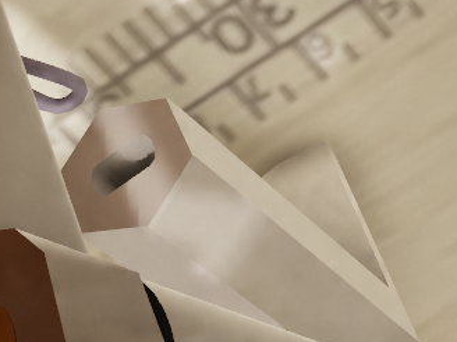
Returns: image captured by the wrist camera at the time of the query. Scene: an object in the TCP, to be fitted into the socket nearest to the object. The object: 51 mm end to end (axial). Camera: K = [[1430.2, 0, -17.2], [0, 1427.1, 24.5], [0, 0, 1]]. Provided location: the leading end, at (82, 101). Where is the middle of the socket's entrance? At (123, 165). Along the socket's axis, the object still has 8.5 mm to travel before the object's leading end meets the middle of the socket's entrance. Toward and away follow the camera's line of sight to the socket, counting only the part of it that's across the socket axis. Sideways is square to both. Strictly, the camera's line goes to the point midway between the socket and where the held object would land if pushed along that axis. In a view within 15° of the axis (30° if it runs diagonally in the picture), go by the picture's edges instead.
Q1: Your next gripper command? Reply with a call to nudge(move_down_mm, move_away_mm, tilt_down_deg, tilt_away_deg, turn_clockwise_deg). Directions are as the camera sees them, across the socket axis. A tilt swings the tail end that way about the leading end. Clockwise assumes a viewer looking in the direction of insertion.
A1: nudge(2.4, -1.2, -15, -15, 0)
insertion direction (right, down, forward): [0.61, 0.49, 0.63]
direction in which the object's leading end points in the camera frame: [0.85, 0.35, 0.40]
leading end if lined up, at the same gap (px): (73, 127)
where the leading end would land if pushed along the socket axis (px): (131, 140)
